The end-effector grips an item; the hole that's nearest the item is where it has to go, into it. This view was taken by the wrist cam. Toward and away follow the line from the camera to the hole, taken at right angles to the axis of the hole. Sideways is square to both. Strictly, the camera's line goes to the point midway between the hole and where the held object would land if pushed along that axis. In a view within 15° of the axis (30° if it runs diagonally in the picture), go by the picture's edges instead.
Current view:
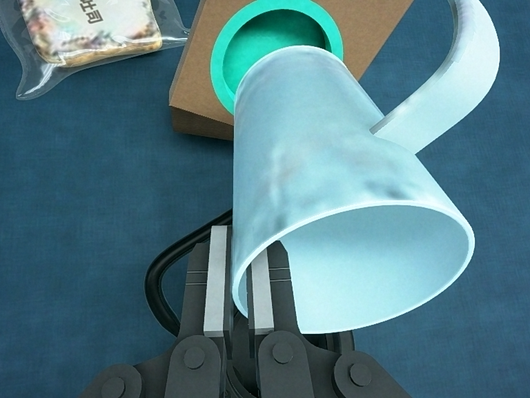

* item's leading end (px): [294, 105]
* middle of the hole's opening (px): [278, 69]
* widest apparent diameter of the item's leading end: 123 px
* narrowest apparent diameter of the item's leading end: 104 px
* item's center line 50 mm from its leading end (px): [314, 168]
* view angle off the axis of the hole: 28°
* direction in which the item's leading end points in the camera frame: [-0.12, -0.72, 0.68]
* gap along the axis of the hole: 34.2 mm

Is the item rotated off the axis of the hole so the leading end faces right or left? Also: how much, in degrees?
right, 4°

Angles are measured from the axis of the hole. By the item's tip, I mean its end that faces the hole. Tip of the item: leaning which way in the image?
Right

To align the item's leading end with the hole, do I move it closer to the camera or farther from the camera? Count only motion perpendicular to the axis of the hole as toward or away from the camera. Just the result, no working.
closer

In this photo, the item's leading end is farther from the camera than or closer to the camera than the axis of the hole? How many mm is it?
farther, 3.7 mm
